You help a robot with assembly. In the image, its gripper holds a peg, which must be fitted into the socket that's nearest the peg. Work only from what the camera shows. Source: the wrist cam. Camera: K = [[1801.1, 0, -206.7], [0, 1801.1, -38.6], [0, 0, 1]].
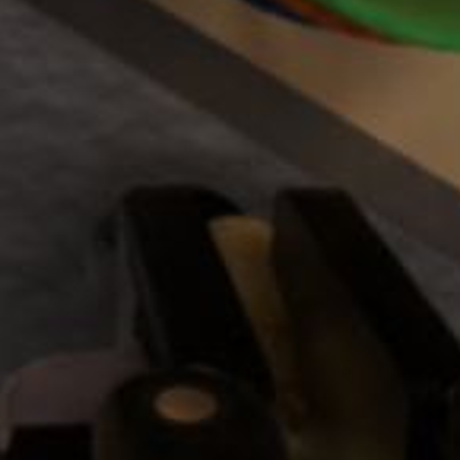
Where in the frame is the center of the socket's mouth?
[170, 255]
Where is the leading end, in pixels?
[228, 265]
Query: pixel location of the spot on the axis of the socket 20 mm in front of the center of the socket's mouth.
[180, 389]
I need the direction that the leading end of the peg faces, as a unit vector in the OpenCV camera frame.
[0.13, -0.49, 0.86]
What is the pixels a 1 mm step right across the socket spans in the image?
10.3
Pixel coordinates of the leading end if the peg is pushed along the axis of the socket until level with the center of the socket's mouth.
[226, 249]
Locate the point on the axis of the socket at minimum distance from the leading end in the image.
[171, 271]
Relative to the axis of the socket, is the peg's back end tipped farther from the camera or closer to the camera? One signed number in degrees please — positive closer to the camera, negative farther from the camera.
-3
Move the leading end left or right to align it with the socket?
left
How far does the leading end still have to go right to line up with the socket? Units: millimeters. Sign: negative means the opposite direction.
-5.5
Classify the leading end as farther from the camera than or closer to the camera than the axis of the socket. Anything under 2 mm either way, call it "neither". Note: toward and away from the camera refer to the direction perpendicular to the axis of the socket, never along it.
neither
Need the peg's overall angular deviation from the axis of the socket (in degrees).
3°
